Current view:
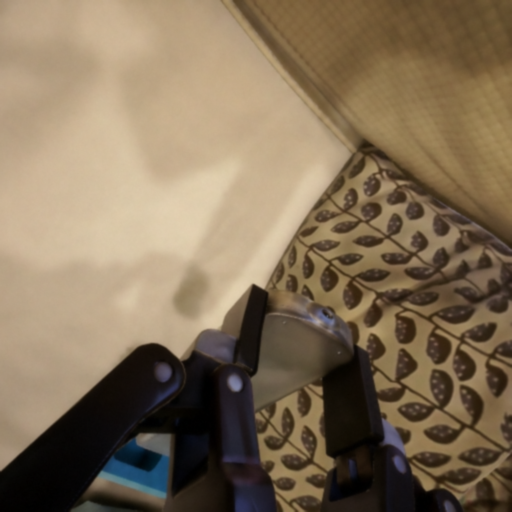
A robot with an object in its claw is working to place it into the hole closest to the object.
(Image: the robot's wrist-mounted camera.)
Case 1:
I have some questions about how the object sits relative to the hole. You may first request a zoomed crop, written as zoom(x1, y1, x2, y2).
zoom(30, 362, 180, 512)
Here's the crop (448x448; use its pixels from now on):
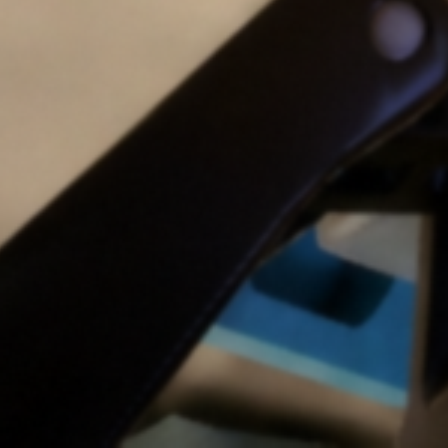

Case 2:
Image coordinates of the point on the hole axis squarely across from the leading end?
[419, 254]

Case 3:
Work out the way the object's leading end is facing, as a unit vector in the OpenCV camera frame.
[-0.56, 0.60, 0.57]

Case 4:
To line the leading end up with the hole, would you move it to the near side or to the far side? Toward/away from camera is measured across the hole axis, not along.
Far side

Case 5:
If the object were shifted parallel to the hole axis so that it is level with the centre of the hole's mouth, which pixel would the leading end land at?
[279, 249]

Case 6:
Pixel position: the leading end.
[370, 242]

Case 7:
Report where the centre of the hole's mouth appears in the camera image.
[325, 260]

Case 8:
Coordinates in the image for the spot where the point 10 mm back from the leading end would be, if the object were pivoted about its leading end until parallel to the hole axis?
[393, 240]

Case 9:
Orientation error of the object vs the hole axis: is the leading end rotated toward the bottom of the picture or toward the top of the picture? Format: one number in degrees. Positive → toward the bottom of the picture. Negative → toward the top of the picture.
12

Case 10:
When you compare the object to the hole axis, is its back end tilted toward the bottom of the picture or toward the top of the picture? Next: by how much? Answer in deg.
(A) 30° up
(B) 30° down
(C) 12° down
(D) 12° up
D

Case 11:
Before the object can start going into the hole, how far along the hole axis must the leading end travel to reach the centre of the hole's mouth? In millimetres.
45.0 mm

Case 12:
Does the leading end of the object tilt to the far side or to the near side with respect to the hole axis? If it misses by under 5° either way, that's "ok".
Far side

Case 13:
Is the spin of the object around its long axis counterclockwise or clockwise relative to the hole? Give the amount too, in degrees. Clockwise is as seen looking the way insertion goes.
Clockwise, 2°

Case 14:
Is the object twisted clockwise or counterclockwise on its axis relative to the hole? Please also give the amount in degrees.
Clockwise, 2°

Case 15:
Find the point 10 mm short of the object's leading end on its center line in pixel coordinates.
[387, 229]

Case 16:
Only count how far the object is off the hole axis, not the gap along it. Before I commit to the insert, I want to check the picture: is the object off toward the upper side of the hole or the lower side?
It's off toward the upper side in the picture.

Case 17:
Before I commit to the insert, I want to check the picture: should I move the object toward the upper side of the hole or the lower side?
Move it toward the lower side in the picture.

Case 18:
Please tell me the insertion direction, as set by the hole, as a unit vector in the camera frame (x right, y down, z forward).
[-0.69, 0.39, 0.61]

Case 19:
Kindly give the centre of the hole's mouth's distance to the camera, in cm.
30.6 cm
